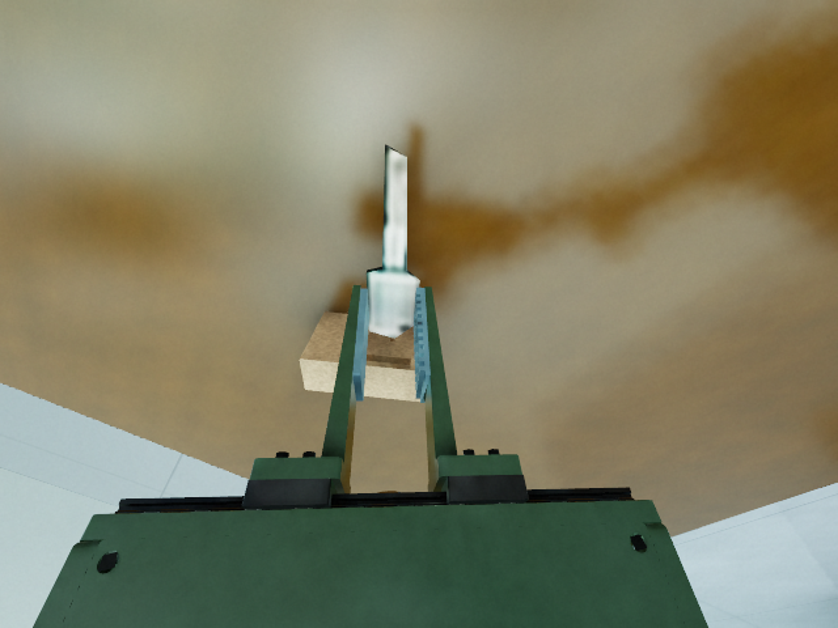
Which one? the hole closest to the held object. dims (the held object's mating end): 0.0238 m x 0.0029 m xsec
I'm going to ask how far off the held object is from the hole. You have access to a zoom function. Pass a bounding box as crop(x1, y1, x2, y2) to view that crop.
crop(290, 140, 540, 390)
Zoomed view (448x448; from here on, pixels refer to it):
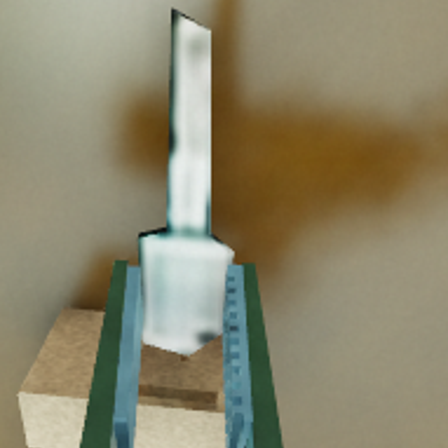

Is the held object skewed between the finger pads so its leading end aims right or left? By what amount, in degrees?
0 degrees

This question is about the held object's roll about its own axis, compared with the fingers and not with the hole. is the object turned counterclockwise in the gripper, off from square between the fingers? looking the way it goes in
no

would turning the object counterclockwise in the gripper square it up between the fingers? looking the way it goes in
yes

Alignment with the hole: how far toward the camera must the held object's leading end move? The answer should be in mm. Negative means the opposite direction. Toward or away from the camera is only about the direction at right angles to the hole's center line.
0

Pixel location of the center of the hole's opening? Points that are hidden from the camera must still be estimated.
[175, 393]

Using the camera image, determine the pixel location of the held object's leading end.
[182, 352]

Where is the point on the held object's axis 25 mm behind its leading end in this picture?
[183, 280]

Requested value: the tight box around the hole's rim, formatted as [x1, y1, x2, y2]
[132, 384, 218, 403]

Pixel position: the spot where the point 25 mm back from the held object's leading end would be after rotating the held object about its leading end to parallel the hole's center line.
[184, 280]

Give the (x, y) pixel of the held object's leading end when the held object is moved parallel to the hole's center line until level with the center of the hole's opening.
[182, 394]
